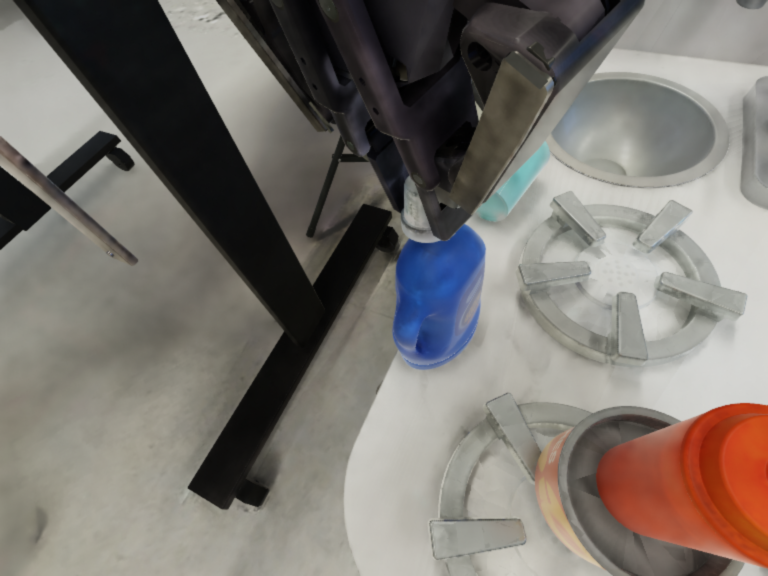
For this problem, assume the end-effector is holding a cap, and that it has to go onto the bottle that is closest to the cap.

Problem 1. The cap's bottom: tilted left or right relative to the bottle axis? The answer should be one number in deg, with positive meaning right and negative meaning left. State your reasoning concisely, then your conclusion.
Bottom at x=428, y=224
10 mm back along its center line: x=427, y=208
If it were straight, that would be at x=428, y=210
The difference has a component of 0.6 px left
At about 2.21 px/mm, that's 0.6 / 2.21 = 0.3 mm
Its tail end leans asin(0.3 / 10) = 2° that way, so its bottom points right
Answer: 2
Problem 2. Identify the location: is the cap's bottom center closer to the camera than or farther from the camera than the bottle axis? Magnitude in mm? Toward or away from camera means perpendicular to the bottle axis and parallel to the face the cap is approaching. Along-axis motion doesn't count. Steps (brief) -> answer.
Bottom at x=428, y=224, bottle at x=437, y=239
Gap along the axis ≈ 7.0 mm
Pushed straight on, it lands at x=428, y=233
Its miss has a component of 5.8 px farther from the camera
Scale that way ≈ 1.63 px/mm
Offset = 5.8 / 1.63 = 3.6 mm
Answer: Farther, 3.6 mm
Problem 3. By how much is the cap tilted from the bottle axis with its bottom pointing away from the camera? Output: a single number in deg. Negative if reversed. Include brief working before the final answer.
Bottom at x=428, y=224
10 mm back along its center line: x=427, y=208
If it were straight, that would be at x=428, y=210
The difference has a component of 2.5 px farther from the camera
At about 1.67 px/mm, that's 2.5 / 1.67 = 1.5 mm
Its tail end leans asin(1.5 / 10) = 9° that way, so its bottom points closer to the camera
Answer: -9
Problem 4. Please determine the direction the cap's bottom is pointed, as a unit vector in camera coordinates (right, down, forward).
[0.12, 0.63, 0.77]
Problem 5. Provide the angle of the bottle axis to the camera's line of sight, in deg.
38 degrees
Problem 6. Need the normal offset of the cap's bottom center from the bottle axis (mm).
5.8 mm
